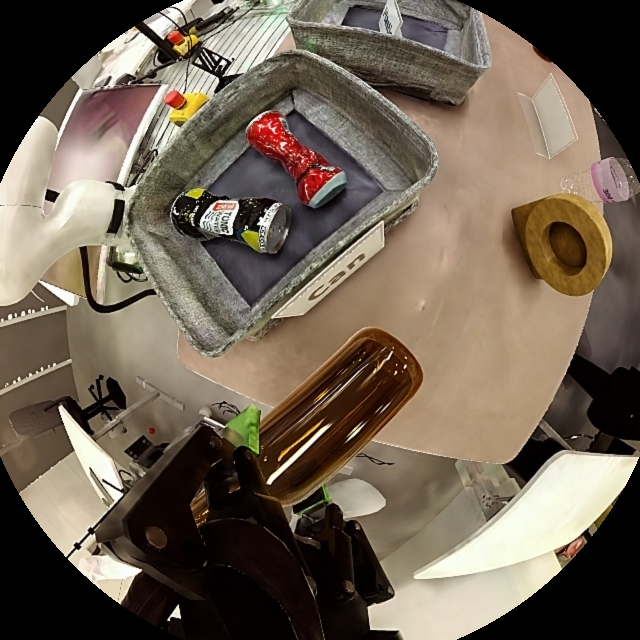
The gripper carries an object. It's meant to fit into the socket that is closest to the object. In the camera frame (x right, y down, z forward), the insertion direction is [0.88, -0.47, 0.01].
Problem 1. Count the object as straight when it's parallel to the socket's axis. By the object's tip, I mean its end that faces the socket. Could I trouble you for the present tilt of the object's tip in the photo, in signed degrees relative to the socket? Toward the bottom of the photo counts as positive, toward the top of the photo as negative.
-16.2°
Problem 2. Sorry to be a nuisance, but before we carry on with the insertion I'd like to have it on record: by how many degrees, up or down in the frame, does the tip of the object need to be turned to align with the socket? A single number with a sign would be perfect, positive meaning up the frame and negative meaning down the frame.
-16.2°
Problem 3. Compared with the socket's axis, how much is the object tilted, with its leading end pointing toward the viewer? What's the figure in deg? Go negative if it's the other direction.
-8.2
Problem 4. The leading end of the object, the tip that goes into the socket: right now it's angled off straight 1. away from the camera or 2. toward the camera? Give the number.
1
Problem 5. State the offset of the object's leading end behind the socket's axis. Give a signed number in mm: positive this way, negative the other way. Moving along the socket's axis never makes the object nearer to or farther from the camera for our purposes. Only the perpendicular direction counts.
10.0
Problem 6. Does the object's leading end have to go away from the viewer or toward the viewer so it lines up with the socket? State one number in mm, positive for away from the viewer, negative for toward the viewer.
-10.0
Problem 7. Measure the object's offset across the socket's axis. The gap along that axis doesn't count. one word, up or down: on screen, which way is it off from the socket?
up
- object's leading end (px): (394, 354)
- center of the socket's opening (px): (563, 249)
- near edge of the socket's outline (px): (580, 234)
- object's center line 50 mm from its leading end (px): (337, 411)
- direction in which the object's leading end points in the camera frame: [0.73, -0.64, 0.22]
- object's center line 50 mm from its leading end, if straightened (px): (324, 392)
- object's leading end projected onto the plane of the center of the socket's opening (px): (551, 245)
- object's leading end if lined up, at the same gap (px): (406, 367)
